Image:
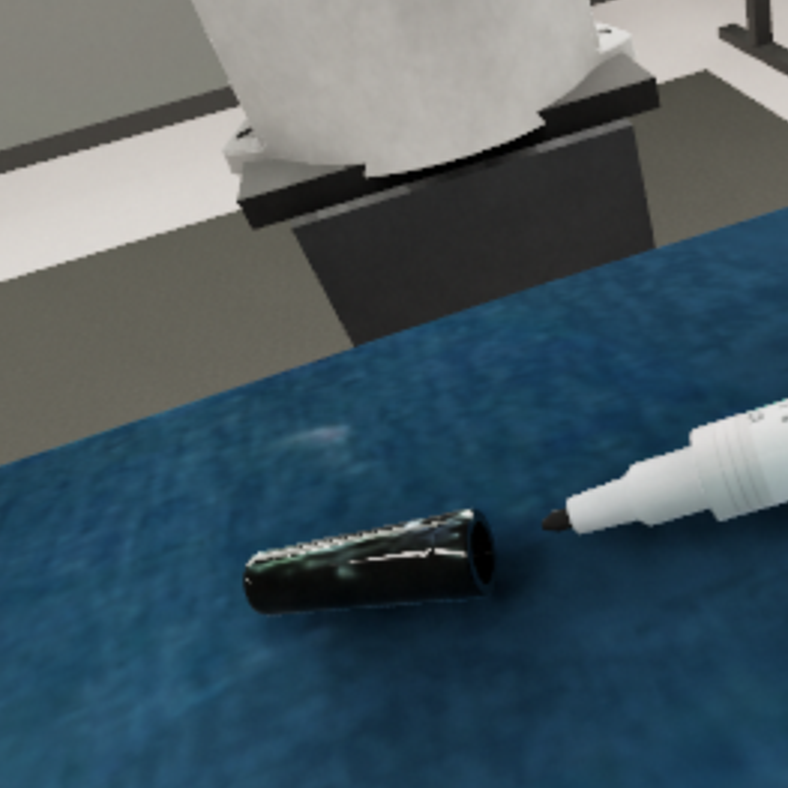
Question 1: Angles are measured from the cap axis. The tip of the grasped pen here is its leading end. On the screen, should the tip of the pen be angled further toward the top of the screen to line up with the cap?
Yes

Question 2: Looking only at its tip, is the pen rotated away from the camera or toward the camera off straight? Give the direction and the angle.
Away from the camera, 8°

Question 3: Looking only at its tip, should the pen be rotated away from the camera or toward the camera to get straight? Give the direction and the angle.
Toward the camera, 8°

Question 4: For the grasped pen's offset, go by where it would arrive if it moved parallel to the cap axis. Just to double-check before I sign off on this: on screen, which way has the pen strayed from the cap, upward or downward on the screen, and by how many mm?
Upward, 3.3 mm
